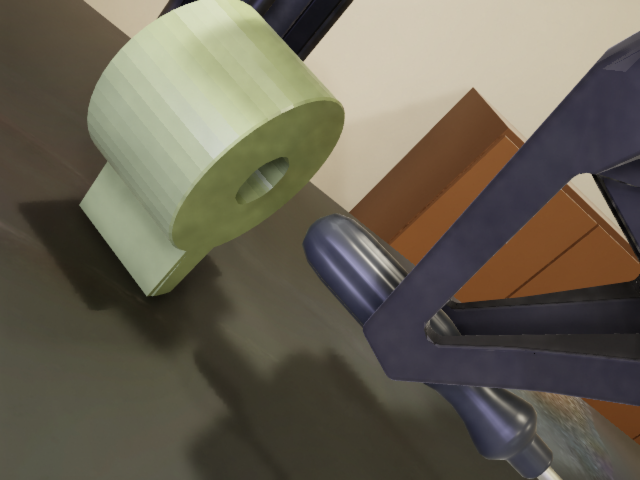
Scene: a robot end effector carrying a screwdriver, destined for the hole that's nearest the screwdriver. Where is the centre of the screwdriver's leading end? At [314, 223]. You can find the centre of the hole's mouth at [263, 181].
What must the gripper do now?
Swing the screwdriver's rear end 2 deg left and 4 deg towards the camera, pivoting on its leading end. Shift the screwdriver 3 mm left and 4 mm away from the camera. Then push it straight in.
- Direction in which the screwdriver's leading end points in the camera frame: [-0.67, -0.73, 0.13]
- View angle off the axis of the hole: 70 deg
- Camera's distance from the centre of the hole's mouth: 15.7 cm
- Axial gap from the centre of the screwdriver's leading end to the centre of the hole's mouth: 20 mm
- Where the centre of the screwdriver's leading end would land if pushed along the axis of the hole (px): [268, 169]
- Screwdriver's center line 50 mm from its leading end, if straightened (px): [445, 378]
